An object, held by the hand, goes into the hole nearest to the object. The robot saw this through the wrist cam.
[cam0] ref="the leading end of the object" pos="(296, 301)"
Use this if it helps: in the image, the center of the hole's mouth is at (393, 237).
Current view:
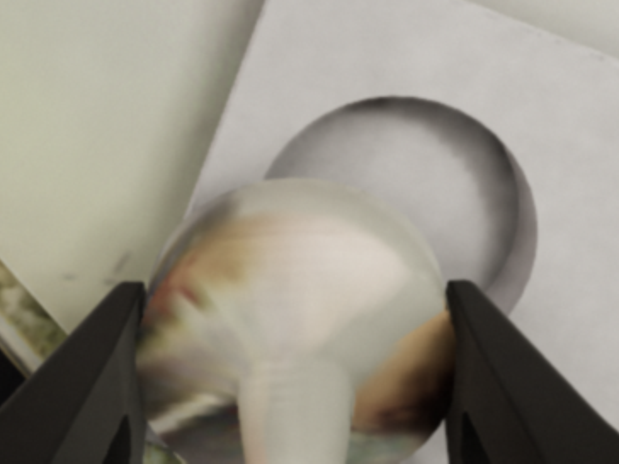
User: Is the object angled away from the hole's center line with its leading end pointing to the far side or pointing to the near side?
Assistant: near side
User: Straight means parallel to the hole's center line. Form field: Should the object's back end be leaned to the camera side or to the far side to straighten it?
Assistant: The back end should be leaned 15° to the camera side.
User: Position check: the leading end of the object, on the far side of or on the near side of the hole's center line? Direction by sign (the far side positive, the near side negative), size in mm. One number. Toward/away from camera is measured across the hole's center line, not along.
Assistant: 4.4
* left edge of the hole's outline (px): (250, 254)
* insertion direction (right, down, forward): [-0.02, -0.15, 0.99]
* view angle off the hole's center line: 21°
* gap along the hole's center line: 6.8 mm
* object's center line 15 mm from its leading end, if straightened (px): (295, 358)
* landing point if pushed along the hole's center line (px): (297, 280)
